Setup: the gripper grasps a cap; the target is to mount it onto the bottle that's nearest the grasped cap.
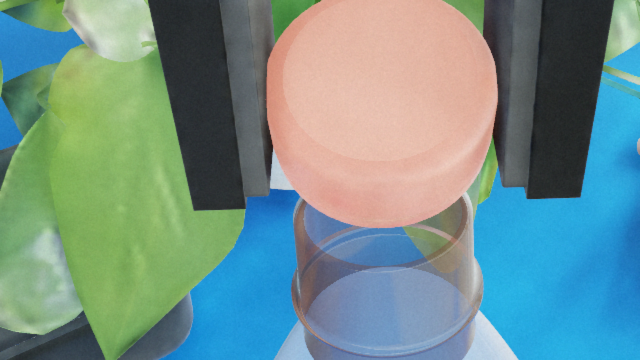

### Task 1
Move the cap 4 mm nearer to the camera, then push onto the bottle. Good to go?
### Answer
No. Tilt the cap's top 26.1° further from the camera, pivoting on its bottom. Then make that move, and slide it straight on.
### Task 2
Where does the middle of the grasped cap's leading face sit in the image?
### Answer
(381, 131)
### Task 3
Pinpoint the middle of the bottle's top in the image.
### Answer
(382, 212)
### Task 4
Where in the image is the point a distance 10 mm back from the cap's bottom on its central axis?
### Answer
(380, 94)
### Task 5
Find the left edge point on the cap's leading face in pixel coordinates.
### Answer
(274, 137)
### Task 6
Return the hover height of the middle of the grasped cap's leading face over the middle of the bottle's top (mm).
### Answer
11 mm
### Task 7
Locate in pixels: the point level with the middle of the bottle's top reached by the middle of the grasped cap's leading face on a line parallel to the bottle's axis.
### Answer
(384, 193)
